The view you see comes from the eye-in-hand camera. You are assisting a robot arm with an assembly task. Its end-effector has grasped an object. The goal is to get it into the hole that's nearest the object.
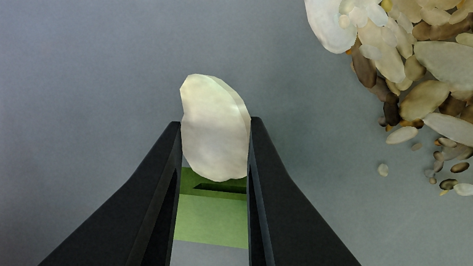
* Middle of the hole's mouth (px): [227, 188]
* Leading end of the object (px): [222, 180]
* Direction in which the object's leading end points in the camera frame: [0.07, 0.72, 0.69]
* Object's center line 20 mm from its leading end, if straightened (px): [216, 142]
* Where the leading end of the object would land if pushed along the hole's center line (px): [222, 183]
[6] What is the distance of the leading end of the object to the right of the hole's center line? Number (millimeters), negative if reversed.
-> -2
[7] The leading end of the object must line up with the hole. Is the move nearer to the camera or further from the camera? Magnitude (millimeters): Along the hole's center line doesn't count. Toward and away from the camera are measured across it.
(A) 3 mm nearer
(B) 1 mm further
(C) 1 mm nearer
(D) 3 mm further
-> A
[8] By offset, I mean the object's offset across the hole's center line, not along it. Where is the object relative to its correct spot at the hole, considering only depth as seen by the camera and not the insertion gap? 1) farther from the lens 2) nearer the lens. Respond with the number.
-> 1
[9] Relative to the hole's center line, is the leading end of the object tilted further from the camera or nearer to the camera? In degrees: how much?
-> 1.0° further
